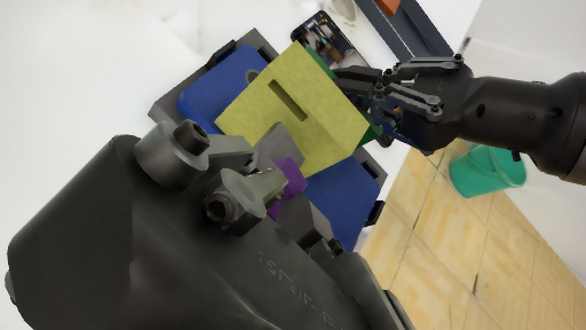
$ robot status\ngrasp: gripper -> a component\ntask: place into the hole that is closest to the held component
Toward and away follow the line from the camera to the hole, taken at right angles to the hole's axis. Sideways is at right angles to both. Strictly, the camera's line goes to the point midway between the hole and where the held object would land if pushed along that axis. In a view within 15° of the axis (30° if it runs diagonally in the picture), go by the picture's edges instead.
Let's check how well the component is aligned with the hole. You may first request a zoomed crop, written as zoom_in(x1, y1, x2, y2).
zoom_in(240, 50, 380, 190)
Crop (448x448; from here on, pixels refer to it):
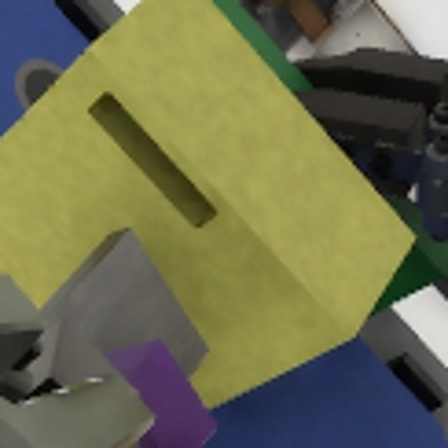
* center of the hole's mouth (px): (153, 161)
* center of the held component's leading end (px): (161, 292)
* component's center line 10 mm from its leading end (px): (133, 325)
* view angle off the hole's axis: 45.3 degrees
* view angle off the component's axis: 47.7 degrees
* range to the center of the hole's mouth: 21.0 cm
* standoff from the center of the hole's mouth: 13.6 mm
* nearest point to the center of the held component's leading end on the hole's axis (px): (113, 204)
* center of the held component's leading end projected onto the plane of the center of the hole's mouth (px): (197, 248)
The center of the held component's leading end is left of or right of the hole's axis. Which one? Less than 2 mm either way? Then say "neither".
right
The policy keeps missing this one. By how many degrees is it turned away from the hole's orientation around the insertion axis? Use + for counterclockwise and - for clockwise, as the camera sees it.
-13.7°
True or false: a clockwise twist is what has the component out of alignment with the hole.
True
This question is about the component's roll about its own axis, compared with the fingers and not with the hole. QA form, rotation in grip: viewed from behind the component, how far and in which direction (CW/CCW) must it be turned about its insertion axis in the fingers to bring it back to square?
12.9° CCW
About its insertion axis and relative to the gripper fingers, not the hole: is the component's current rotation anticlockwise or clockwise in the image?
clockwise
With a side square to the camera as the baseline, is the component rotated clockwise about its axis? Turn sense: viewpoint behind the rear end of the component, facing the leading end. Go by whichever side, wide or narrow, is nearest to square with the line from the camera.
yes
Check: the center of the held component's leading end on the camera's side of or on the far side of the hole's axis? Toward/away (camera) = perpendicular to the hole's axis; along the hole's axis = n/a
far side
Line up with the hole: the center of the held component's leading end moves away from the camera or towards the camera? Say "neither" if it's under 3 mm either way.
towards
